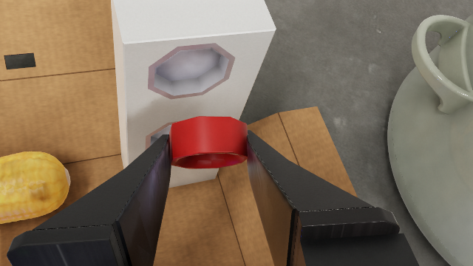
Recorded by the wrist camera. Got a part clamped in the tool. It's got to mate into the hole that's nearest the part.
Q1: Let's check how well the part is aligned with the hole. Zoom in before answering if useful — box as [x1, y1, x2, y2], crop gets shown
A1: [120, 20, 290, 190]
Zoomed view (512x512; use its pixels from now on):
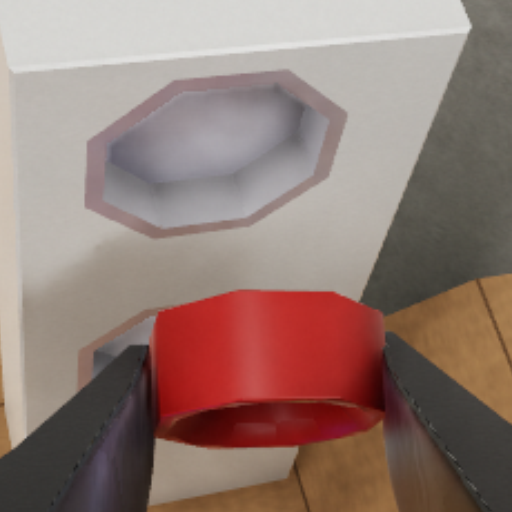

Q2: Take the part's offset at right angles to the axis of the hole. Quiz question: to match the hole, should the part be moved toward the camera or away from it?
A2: Toward it

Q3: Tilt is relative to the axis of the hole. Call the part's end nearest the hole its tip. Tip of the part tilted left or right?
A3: Right

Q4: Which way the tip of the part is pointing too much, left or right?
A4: It points too much to the right.

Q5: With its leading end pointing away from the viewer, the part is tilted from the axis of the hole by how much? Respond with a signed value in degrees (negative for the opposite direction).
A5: -10

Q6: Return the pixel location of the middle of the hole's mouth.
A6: [215, 160]

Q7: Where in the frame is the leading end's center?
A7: [264, 324]

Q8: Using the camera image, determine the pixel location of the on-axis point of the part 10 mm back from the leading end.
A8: [268, 391]

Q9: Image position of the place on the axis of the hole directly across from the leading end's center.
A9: [262, 316]

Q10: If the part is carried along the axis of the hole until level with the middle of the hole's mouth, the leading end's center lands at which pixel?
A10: [218, 170]

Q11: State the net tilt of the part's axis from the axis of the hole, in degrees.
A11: 16
